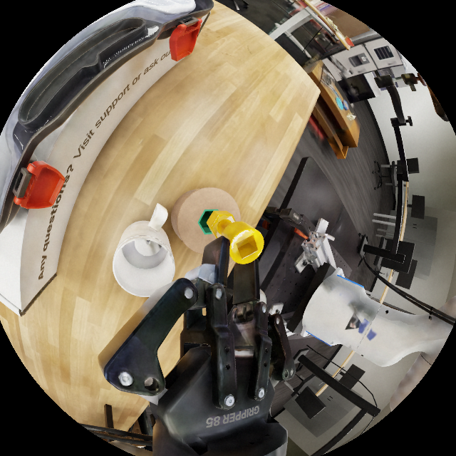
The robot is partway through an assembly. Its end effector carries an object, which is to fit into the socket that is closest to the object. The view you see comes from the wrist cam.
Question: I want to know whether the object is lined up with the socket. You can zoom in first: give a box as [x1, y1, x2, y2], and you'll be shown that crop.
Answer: [190, 170, 290, 270]
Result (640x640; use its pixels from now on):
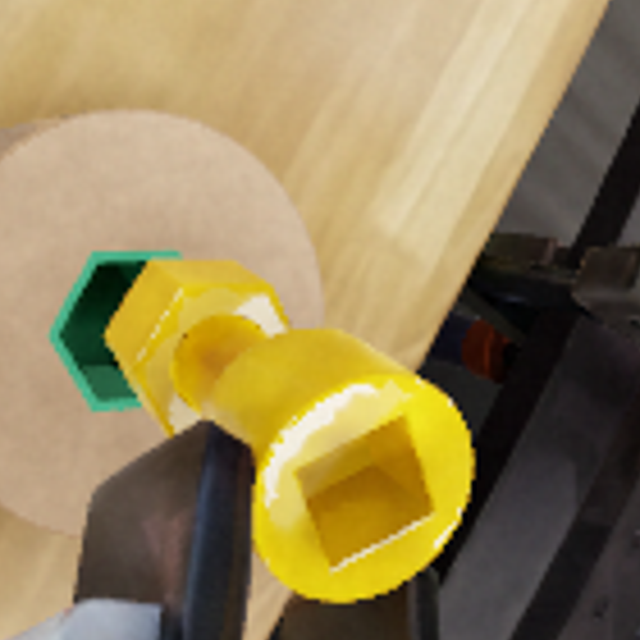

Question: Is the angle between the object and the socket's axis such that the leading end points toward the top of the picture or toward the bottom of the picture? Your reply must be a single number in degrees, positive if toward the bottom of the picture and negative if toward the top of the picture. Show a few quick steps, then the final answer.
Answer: Leading end at (186,332)
50 mm back along its center line: (309,443)
If it were straight, that would be at (346,386)
The difference has a component of 66.7 px toward the bottom of the picture
At about 7.91 px/mm, that's 66.7 / 7.91 = 8.4 mm
Its back end leans asin(8.4 / 50) = 10° that way, so its leading end points toward the top of the picture
=> -10

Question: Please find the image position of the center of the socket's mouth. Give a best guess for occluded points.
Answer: (135,330)

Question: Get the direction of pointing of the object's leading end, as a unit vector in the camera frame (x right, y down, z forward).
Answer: [-0.36, -0.31, 0.88]

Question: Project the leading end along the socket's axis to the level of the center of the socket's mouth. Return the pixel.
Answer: (130,313)

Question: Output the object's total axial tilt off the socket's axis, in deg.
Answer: 10
